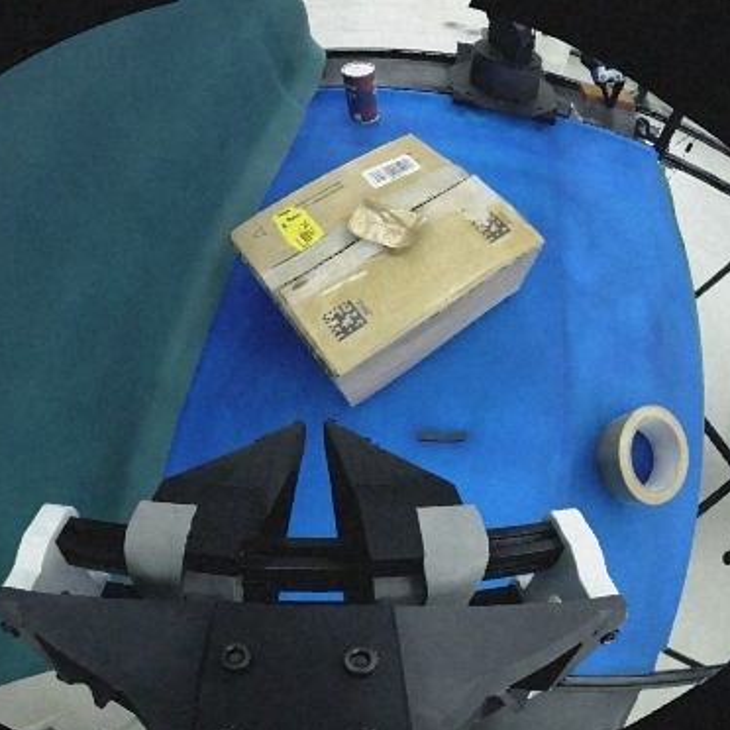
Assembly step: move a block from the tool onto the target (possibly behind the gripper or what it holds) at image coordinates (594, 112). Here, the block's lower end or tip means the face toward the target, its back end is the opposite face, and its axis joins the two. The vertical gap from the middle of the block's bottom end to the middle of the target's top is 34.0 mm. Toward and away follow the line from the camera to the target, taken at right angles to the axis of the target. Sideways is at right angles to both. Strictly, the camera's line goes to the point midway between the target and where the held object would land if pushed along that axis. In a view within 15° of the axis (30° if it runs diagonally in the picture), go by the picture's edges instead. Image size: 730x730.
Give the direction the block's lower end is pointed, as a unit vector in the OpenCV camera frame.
[0.29, 0.39, 0.87]

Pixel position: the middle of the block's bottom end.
(606, 104)

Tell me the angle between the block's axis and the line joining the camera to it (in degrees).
68

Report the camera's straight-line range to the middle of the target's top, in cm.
92.0 cm

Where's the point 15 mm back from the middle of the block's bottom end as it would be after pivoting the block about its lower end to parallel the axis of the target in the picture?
(608, 99)

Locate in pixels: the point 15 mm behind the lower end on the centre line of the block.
(607, 98)

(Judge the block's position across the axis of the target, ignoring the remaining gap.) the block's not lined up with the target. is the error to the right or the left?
to the right

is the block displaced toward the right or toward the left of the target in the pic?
toward the right

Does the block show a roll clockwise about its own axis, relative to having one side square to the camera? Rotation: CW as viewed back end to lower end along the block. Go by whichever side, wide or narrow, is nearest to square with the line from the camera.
no

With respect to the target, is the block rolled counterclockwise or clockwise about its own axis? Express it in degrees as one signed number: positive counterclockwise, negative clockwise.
-1

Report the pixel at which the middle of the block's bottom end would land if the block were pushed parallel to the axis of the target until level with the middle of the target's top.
(601, 116)

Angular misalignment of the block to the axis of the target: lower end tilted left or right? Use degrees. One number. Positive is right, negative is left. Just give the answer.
+11

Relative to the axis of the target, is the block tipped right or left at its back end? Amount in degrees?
11° left
